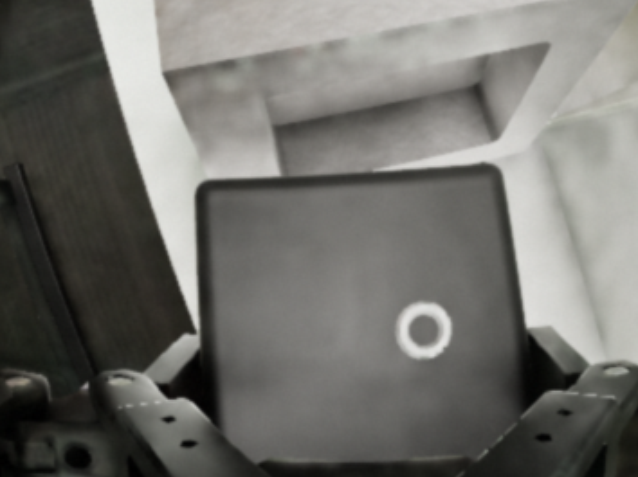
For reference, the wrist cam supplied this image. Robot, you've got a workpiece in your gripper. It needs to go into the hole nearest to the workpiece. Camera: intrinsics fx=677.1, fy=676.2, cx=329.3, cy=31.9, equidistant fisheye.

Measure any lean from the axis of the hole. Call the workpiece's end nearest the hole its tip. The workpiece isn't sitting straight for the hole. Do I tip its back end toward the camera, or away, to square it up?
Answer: Toward
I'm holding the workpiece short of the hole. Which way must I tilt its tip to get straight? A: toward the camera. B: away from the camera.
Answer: B
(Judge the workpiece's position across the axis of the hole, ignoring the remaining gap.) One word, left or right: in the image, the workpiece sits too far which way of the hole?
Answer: left
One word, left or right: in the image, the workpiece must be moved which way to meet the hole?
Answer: right
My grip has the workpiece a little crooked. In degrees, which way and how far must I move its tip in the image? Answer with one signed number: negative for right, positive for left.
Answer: 8°
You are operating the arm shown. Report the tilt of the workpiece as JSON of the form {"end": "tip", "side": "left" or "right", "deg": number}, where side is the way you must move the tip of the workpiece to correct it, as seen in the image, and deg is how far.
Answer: {"end": "tip", "side": "left", "deg": 8}
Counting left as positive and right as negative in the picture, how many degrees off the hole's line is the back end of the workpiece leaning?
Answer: 8°
